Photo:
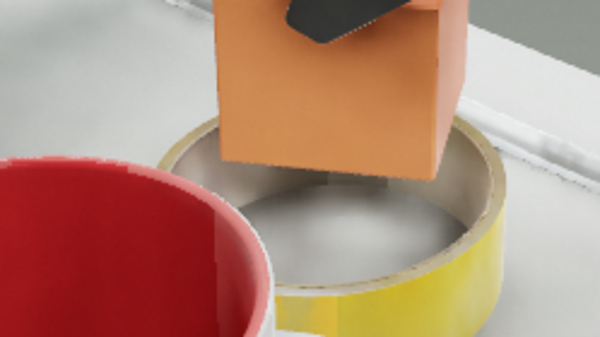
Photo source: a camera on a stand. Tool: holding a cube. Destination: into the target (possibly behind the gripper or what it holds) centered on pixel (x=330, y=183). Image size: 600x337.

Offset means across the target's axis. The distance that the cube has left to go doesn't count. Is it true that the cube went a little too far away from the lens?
Yes

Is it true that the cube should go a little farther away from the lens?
No

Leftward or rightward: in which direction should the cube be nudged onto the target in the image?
Leftward

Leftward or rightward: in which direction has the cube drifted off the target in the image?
Rightward

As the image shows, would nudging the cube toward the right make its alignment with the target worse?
Yes
